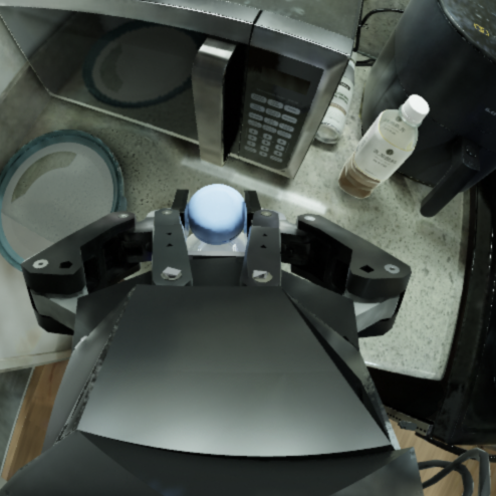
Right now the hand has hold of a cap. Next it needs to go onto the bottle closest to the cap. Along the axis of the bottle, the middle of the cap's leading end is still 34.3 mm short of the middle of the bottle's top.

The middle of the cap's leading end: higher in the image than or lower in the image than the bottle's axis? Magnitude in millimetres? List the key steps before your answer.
Leading end at [216, 219], bottle at [217, 252]
Gap along the axis ≈ 34.3 mm
Pushed straight on, it lands at [217, 234]
Its miss has a component of 17.9 px toward the top of the picture
Scale that way ≈ 1.45 px/mm
Offset = 17.9 / 1.45 = 12.3 mm
Answer: 12.3 mm higher
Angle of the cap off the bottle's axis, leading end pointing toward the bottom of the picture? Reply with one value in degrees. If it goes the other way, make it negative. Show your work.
Leading end at [216, 219]
10 mm back along its center line: [217, 211]
If it were straight, that would be at [216, 213]
The difference has a component of 2.6 px toward the top of the picture
At about 1.74 px/mm, that's 2.6 / 1.74 = 1.5 mm
Its back end leans asin(1.5 / 10) = 9° that way, so its leading end points toward the bottom of the picture
Answer: 9
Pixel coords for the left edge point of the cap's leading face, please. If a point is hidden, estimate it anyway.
[188, 219]
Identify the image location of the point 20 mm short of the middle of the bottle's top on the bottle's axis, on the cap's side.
[217, 245]
